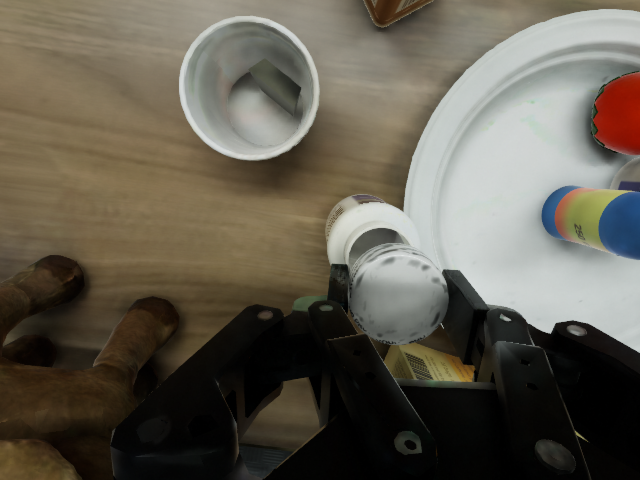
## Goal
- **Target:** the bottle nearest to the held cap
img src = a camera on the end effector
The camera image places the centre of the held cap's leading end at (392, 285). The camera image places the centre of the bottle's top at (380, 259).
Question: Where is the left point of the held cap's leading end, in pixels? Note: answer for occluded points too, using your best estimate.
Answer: (347, 284)
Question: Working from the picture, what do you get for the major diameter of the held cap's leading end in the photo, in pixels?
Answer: 90
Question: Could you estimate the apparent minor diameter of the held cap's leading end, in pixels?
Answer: 84
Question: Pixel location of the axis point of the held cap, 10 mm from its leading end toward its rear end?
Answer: (396, 293)
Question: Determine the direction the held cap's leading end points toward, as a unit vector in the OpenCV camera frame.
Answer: [0.05, -0.23, 0.97]
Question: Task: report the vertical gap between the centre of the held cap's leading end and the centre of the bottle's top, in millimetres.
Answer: 5
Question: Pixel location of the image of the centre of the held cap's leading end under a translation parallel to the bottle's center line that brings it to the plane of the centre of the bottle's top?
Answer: (390, 281)
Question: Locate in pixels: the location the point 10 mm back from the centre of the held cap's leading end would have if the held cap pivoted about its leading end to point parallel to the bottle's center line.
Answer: (397, 292)
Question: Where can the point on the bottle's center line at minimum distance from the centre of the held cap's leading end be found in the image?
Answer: (382, 262)
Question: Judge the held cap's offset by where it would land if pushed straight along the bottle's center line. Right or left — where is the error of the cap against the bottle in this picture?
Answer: Right
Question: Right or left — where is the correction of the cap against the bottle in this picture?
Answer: Left
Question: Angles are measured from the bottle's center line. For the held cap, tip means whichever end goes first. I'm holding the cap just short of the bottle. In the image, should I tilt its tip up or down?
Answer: Down
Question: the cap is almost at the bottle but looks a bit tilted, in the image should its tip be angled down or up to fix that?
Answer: its tip should be angled down.
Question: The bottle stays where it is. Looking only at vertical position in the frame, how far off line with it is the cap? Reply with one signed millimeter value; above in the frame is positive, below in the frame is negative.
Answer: -10 mm
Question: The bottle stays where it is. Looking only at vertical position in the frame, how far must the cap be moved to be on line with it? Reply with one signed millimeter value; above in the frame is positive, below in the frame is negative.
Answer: +10 mm
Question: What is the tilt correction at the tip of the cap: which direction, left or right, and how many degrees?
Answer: Left, 2.8°
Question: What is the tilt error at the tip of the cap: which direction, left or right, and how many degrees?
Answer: Right, 2.8°
